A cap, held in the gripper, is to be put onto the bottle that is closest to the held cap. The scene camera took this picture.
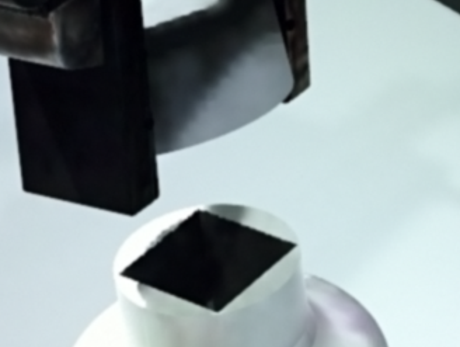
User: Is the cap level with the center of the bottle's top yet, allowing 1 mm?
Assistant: No
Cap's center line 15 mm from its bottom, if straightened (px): [160, 30]
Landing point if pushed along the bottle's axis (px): [196, 260]
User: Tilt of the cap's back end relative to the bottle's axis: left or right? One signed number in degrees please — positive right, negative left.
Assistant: -7
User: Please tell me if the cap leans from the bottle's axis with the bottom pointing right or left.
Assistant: Right
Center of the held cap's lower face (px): [173, 111]
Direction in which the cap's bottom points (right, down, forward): [0.25, 0.89, 0.39]
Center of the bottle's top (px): [206, 259]
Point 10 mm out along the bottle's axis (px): [199, 208]
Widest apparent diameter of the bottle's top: 189 px
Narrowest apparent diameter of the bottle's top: 109 px
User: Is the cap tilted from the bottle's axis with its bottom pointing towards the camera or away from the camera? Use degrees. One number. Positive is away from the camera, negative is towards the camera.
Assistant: -15
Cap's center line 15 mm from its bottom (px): [148, 22]
